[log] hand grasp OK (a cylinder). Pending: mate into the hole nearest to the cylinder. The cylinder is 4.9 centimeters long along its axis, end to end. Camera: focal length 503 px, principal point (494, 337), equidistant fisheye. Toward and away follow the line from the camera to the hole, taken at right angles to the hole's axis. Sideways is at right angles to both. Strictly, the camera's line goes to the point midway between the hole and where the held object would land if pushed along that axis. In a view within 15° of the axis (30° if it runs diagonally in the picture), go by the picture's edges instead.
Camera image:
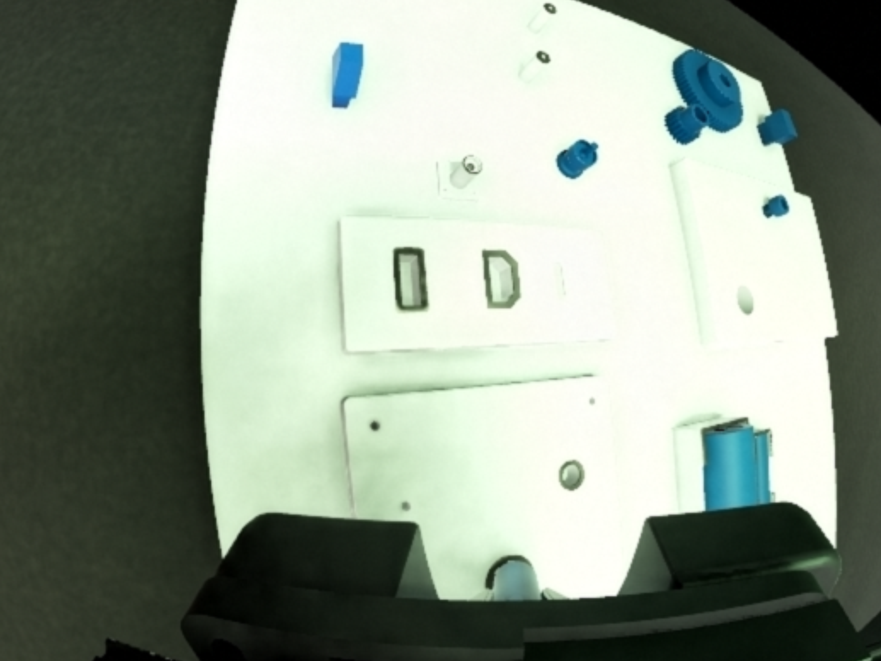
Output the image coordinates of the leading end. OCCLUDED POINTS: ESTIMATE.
(515, 580)
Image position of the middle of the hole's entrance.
(511, 581)
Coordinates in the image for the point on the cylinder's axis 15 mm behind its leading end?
(516, 592)
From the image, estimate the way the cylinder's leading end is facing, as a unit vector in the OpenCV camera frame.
[0.03, 0.20, 0.98]
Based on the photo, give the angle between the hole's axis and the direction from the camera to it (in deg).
33
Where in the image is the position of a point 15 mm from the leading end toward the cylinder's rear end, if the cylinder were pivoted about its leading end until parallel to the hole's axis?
(536, 592)
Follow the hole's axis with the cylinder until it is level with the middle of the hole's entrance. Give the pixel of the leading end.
(506, 575)
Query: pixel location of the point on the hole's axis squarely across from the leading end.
(520, 587)
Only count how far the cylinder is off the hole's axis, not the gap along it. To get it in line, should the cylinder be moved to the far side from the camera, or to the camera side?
To the far side from the camera, 3.3 mm.
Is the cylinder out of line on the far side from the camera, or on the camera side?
On the camera side, 3.3 mm.
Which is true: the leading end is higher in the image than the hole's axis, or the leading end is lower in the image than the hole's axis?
higher
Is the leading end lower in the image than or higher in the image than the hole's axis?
higher
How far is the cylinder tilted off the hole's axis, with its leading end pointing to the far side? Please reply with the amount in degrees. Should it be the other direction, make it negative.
24
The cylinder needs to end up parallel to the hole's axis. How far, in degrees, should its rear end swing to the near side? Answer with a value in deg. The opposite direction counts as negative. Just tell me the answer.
-24
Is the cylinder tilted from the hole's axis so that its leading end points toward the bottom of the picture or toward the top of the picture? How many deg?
14° up
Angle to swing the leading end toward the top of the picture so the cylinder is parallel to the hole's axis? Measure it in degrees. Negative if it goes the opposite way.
-14
